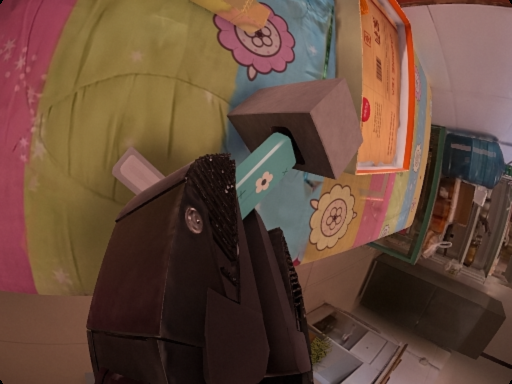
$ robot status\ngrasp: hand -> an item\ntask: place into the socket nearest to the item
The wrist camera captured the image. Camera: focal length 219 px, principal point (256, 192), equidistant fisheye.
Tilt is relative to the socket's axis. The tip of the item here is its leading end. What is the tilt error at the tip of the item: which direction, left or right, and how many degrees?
Right, 2°
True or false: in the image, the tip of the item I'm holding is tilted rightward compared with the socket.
True
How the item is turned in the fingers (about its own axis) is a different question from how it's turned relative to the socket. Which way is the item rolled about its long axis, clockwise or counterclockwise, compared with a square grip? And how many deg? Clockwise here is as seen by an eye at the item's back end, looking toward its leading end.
Clockwise, 12 degrees
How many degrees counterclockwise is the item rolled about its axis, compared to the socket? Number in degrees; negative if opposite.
-16
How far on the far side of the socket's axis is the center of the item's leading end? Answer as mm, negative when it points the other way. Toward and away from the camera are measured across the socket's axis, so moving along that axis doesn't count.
+0.2
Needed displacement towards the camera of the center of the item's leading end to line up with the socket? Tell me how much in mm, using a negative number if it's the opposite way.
+0.2
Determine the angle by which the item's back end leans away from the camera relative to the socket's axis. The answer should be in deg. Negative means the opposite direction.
+2
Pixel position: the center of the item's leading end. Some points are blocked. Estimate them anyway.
(287, 146)
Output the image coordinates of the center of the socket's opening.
(287, 145)
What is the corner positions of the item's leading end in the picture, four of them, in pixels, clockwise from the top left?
(275, 129), (290, 135), (297, 162), (284, 156)
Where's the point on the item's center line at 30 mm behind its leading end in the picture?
(251, 182)
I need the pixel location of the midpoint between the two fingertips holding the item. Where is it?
(237, 197)
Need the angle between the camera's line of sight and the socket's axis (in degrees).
60 degrees
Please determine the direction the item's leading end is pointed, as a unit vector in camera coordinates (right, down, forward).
[0.68, -0.70, 0.23]
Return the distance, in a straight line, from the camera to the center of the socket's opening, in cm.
12.6 cm
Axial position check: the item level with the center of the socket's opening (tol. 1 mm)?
Yes
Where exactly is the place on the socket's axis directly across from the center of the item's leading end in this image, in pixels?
(287, 146)
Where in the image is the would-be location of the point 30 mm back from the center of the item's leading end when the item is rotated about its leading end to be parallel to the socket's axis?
(252, 183)
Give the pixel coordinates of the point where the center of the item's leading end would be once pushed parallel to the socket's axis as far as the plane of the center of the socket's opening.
(287, 146)
